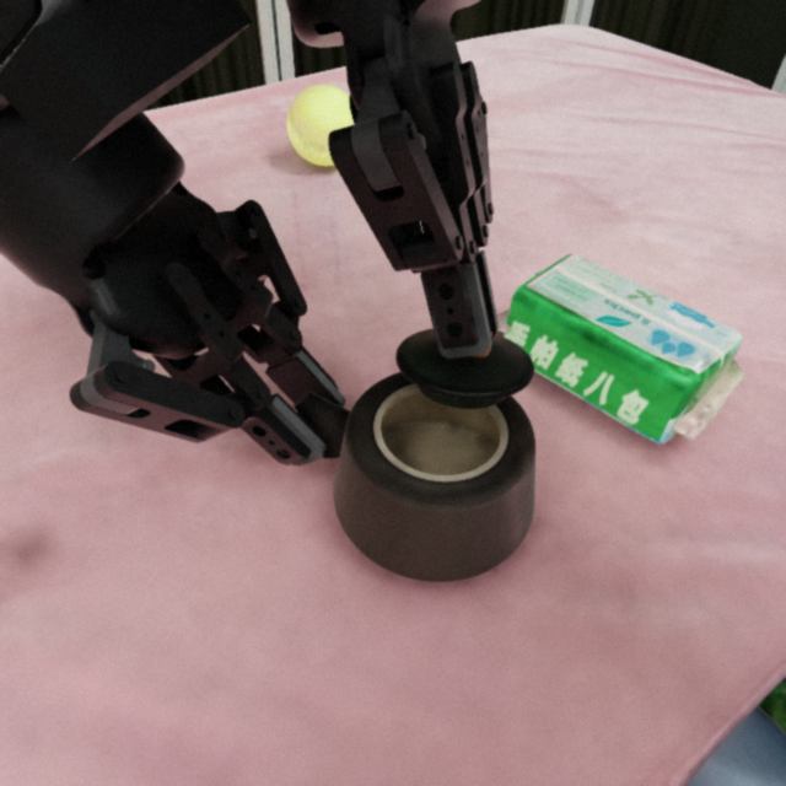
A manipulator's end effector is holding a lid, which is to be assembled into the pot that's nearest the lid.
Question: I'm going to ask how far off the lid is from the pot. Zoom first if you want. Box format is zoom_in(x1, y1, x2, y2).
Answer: zoom_in(300, 260, 550, 510)
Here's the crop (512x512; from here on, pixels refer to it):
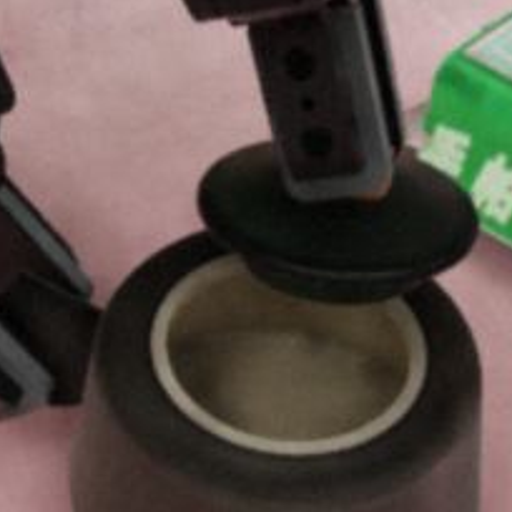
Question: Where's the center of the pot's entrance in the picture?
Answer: (288, 342)
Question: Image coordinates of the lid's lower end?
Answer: (330, 252)
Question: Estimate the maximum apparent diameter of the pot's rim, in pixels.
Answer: 247 px
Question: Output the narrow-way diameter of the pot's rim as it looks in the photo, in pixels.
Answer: 183 px
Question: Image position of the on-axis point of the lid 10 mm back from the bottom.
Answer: (336, 213)
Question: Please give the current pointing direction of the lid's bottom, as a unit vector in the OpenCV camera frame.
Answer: [-0.06, 0.84, 0.54]
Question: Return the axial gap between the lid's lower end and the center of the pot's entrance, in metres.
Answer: 0.014 m
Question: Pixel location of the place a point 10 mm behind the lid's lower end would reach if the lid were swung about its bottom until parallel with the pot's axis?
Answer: (335, 219)
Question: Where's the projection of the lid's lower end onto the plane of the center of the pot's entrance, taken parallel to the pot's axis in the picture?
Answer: (324, 296)
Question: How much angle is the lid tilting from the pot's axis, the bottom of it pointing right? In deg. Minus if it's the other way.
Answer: -1
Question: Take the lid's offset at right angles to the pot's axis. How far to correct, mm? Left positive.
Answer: 7 mm
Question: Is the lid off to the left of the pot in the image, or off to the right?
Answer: It's off to the right.
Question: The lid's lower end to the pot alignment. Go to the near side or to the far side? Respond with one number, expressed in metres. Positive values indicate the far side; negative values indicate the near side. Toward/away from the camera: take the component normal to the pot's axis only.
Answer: -0.015
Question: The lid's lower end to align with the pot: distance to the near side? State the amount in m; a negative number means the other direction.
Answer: 0.015
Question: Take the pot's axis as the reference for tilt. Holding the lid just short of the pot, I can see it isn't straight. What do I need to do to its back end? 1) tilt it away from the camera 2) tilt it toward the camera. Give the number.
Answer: 2
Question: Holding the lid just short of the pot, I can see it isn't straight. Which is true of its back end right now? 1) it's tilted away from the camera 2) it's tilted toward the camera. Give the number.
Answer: 1
